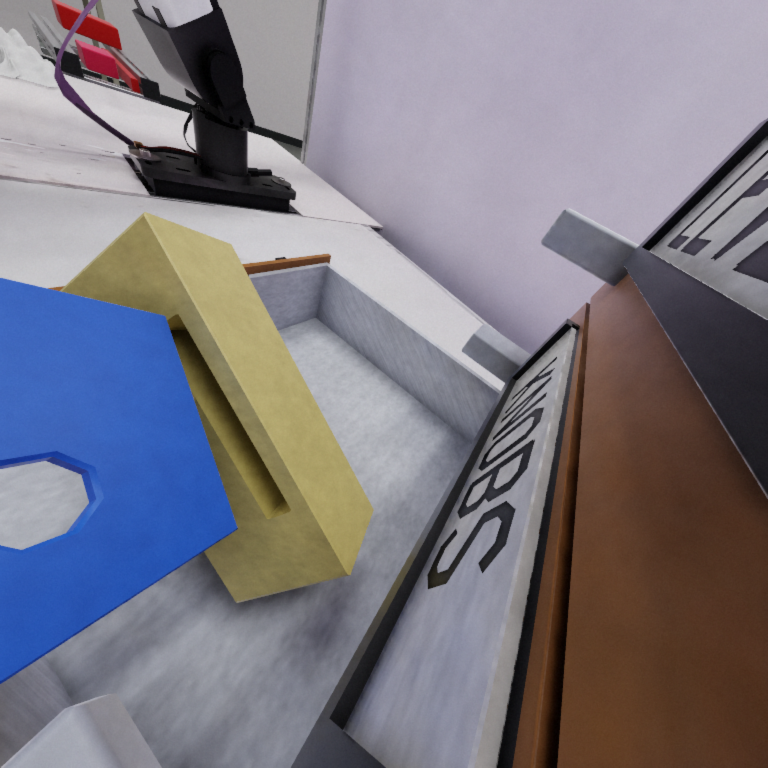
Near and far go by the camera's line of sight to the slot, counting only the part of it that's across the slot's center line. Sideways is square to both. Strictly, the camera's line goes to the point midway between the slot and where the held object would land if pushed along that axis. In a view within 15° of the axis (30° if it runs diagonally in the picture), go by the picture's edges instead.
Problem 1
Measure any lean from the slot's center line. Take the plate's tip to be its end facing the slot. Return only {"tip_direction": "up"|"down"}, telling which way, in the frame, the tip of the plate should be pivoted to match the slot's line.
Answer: {"tip_direction": "up"}
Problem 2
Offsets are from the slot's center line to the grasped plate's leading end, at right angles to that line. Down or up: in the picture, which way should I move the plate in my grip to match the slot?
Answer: down
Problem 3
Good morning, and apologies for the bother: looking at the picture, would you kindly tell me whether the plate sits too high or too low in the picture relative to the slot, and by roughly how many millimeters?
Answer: Too high, by 3.6 mm
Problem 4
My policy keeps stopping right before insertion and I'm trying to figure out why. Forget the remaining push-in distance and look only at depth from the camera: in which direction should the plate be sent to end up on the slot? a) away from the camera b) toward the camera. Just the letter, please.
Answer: a
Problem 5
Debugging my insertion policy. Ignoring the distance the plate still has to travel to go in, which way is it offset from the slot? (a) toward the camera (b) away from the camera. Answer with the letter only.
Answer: a
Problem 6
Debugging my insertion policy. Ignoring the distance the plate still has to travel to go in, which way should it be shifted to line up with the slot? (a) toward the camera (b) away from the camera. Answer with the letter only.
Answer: b
